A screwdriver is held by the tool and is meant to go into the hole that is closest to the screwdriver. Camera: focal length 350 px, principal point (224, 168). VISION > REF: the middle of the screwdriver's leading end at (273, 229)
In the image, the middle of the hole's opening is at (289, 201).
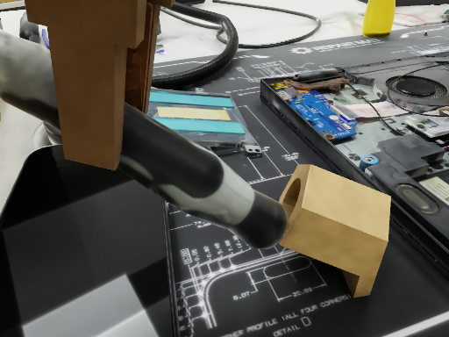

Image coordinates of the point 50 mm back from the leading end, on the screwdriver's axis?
(153, 154)
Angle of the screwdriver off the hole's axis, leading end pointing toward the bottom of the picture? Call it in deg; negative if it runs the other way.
+10
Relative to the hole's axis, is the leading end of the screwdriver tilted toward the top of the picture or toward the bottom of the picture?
Down
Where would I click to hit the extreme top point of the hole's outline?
(298, 177)
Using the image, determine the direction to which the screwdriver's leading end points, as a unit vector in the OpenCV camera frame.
[0.79, 0.52, 0.33]
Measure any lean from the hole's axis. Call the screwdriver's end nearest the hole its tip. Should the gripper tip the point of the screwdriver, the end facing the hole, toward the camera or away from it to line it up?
Toward the camera
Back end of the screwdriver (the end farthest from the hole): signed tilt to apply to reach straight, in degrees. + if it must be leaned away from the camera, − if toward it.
18°
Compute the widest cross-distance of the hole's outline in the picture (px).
52 px
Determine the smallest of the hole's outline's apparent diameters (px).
13 px
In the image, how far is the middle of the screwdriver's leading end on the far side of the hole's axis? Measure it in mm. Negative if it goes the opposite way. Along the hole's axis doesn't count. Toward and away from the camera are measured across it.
-13
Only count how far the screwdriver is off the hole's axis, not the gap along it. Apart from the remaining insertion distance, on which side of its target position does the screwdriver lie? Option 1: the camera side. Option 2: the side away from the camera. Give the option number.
1
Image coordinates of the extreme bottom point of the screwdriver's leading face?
(261, 250)
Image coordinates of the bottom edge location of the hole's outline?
(280, 226)
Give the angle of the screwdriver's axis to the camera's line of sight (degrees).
59 deg
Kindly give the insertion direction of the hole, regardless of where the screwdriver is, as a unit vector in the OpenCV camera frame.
[0.93, 0.37, 0.04]
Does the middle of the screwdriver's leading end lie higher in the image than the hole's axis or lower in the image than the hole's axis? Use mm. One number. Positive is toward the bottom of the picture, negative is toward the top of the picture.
+12
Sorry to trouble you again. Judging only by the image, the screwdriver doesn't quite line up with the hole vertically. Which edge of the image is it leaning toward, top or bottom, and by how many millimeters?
Bottom, 12 mm
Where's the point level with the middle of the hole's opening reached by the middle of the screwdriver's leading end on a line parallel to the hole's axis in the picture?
(286, 234)
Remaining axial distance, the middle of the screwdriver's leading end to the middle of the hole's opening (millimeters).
5 mm
